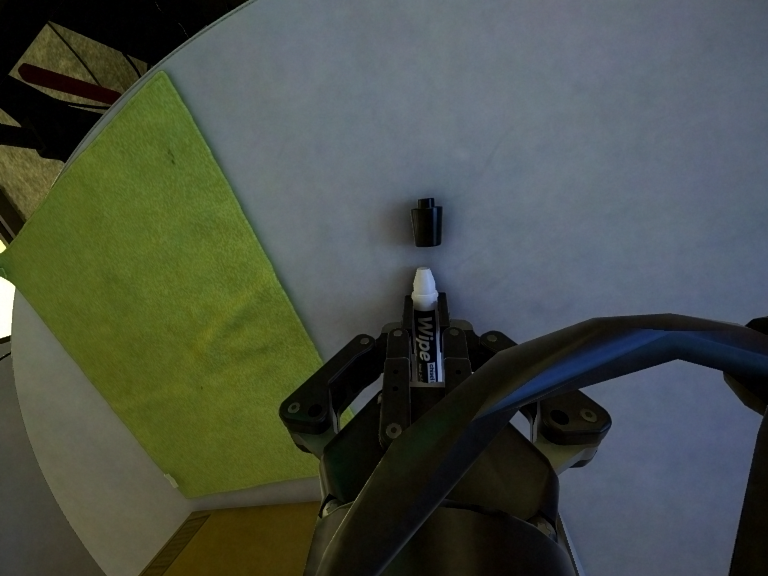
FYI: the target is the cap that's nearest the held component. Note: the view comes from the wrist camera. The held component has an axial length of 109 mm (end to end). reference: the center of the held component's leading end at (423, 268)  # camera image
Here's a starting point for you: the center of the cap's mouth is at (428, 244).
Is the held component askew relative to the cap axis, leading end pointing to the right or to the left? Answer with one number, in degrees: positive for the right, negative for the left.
0
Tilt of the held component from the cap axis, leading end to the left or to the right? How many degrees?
0 degrees
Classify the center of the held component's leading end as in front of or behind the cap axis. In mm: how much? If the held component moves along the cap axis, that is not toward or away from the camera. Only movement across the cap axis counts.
Can't tell exactly from this view: probably between 7.0 mm in front and 9.0 mm behind. I'd look again from closer, or from another side.
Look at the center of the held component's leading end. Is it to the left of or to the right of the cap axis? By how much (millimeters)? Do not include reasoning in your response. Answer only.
3.9 mm left
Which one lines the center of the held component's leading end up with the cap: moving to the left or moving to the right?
right
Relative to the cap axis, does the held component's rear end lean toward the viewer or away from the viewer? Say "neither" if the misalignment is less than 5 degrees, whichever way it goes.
neither
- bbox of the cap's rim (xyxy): [416, 242, 440, 247]
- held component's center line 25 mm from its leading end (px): (425, 303)
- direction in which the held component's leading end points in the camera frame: [-0.09, -0.95, -0.29]
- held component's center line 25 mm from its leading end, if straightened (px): (425, 303)
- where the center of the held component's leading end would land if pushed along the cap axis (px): (422, 244)
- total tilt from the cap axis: 1 degree
